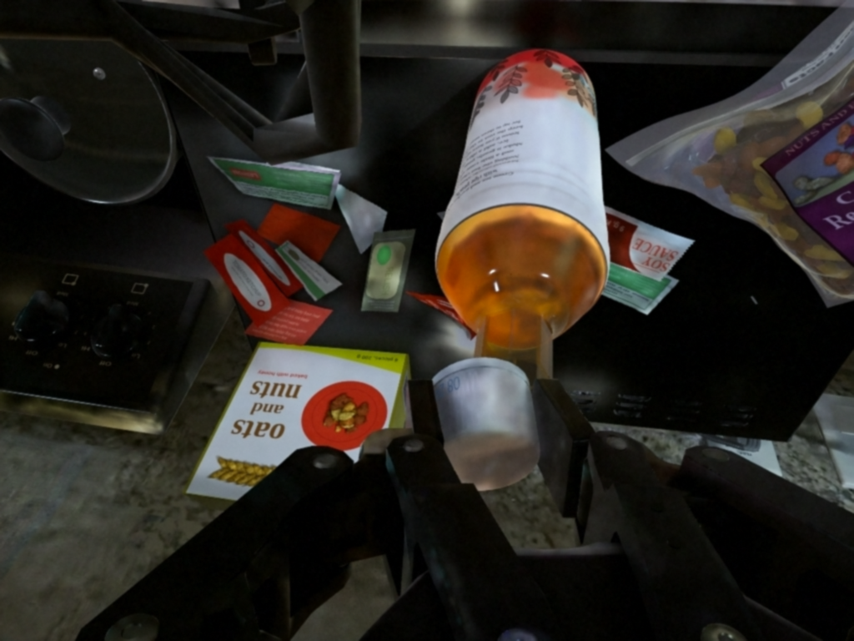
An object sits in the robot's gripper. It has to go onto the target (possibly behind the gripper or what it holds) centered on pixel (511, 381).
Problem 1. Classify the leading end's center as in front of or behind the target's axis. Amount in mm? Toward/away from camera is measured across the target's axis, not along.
7.5 mm in front
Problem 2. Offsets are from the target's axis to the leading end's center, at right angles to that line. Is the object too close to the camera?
Yes.
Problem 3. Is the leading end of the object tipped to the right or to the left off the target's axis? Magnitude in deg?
10° left
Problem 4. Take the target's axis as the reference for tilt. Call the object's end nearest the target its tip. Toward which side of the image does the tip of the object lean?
Left
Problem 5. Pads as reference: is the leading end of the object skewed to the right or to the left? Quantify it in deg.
1° right
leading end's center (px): [478, 392]
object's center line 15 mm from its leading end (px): [482, 434]
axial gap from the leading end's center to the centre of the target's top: 12.0 mm
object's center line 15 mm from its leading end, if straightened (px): [473, 434]
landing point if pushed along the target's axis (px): [481, 362]
